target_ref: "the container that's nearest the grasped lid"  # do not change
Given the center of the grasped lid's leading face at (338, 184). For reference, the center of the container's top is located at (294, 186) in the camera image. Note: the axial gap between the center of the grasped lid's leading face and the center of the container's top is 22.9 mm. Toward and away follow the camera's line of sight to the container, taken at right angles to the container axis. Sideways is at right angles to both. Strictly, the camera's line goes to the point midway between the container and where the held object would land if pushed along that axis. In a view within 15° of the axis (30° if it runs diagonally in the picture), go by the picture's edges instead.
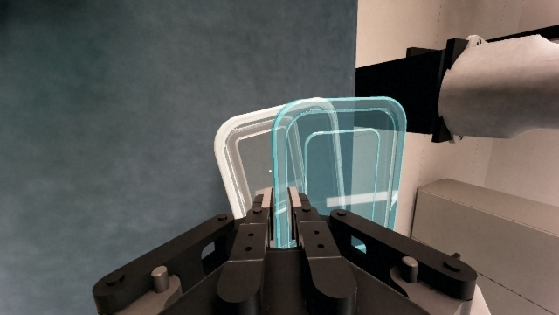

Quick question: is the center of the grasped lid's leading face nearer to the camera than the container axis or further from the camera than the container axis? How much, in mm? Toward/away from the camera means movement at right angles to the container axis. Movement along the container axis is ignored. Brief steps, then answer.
Leading end at (338, 184), container at (294, 186)
Gap along the axis ≈ 22.9 mm
Pushed straight on, it lands at (322, 177)
Its miss has a component of 20.0 px further from the camera
Scale that way ≈ 0.82 px/mm
Offset = 20.0 / 0.82 = 24.4 mm
Answer: further, 24.4 mm
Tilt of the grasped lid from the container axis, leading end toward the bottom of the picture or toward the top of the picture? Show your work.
Leading end at (338, 184)
10 mm back along its center line: (344, 189)
If it were straight, that would be at (346, 188)
The difference has a component of 1.2 px toward the bottom of the picture
At about 1.2 px/mm, that's 1.2 / 1.2 = 1.0 mm
Its tail end leans asin(1.0 / 10) = 6° that way, so its leading end points toward the top of the picture
Answer: up
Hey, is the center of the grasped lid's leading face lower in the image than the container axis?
no
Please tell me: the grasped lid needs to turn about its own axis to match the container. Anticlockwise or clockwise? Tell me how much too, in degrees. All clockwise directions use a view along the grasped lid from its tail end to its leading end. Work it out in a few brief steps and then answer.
Across its leading end, its midline runs from (335, 255) to (341, 97)
Matched to the container, that would run from (347, 252) to (327, 99)
So it's rolled about 10° clockwise
Answer: anticlockwise, 10°
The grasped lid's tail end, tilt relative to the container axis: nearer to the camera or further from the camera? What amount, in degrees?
nearer, 9°
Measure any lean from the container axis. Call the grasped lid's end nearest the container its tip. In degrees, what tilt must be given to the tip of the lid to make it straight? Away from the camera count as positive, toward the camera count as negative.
-9°
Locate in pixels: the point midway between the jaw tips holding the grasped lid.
(281, 203)
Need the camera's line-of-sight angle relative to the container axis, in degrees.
37°
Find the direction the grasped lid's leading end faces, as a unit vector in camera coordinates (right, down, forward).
[-0.27, -0.23, 0.93]
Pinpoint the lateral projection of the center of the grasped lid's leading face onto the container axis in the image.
(308, 195)
